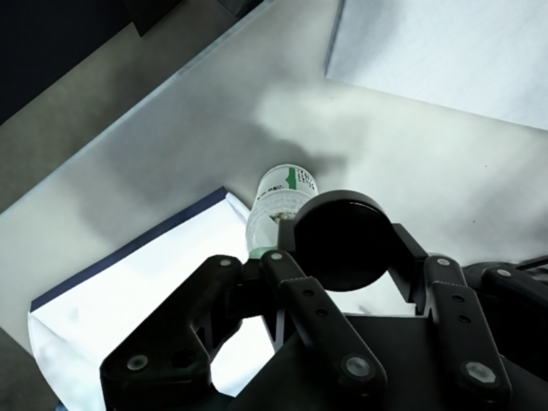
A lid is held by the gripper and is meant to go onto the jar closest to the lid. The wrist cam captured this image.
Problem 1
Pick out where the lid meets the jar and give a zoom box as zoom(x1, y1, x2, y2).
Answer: zoom(180, 50, 520, 390)
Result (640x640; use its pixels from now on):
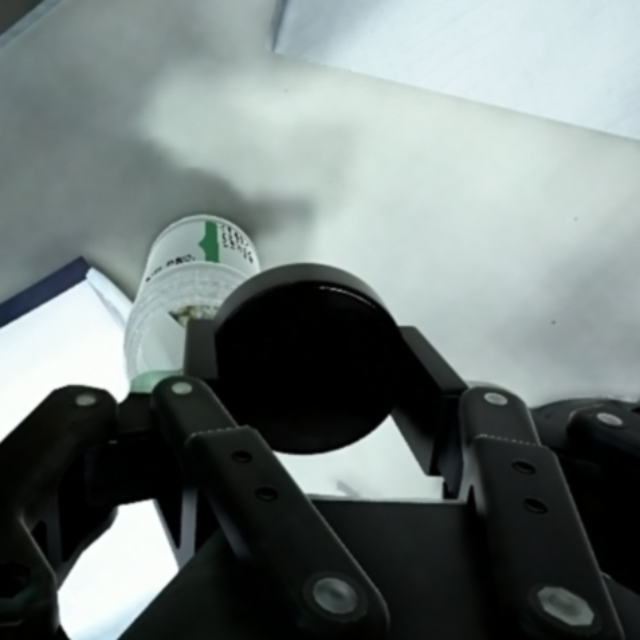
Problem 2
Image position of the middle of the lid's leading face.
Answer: (299, 350)
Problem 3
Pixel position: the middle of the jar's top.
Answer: (200, 366)
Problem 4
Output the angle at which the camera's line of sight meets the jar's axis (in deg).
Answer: 25°
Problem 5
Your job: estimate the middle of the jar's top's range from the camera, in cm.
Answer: 17.6 cm
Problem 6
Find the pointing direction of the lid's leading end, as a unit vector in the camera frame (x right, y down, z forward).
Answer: [0.06, -0.38, 0.92]
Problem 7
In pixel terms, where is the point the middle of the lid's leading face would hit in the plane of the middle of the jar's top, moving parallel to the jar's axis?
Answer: (296, 340)
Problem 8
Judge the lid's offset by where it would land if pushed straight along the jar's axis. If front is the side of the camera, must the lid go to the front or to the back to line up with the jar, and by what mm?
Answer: To the back, 4 mm.
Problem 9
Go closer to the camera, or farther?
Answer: Farther.
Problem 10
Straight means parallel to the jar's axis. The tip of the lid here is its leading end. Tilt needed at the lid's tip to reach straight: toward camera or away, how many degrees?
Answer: Away, 4°
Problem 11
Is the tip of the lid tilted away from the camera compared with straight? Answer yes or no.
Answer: no
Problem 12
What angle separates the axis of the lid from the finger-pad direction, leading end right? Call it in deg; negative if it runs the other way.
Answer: +2
